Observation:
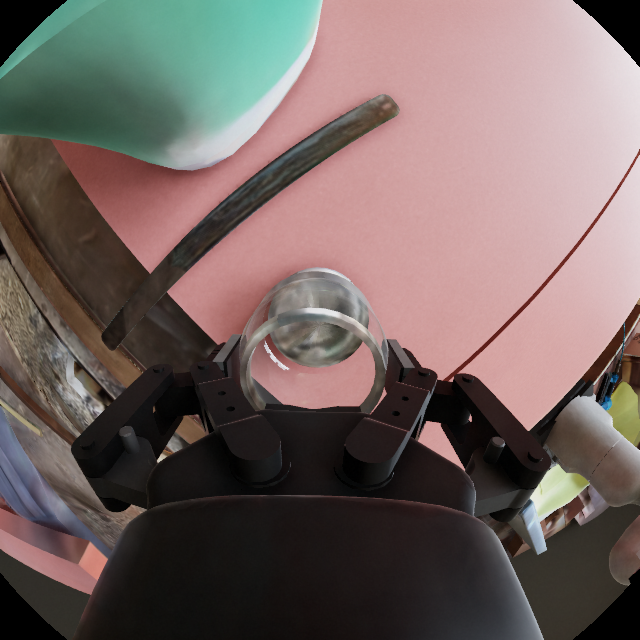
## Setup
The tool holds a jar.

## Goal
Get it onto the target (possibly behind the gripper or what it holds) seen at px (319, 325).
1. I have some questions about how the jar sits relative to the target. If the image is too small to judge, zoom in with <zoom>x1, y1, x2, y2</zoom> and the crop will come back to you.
<zoom>220, 230, 390, 400</zoom>
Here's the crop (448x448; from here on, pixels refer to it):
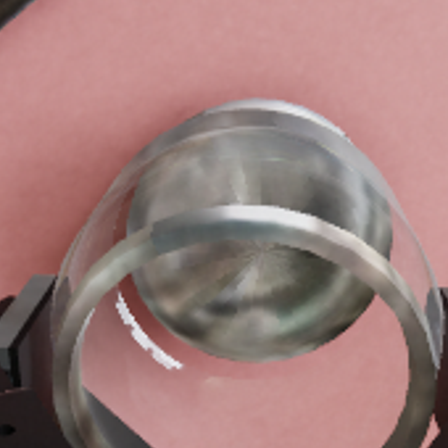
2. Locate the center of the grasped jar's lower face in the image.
(250, 260)
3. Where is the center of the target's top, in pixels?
(261, 250)
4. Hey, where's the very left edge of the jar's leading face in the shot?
(109, 278)
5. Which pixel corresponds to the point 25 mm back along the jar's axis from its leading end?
(248, 305)
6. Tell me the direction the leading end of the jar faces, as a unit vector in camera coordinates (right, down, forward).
[0.01, -0.35, 0.94]
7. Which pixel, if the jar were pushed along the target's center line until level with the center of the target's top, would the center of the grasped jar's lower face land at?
(249, 251)
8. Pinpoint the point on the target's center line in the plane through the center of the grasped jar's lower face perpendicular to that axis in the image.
(262, 259)
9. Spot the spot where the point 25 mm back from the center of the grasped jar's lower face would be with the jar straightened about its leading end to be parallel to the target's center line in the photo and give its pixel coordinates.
(256, 302)
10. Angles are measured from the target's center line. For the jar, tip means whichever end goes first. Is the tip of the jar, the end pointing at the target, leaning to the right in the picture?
Yes
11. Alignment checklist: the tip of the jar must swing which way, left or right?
left
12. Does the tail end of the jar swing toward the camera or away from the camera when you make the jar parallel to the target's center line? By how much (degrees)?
1° toward
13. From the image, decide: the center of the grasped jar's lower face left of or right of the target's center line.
left
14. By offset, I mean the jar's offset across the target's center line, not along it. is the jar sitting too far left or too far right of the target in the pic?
too far left
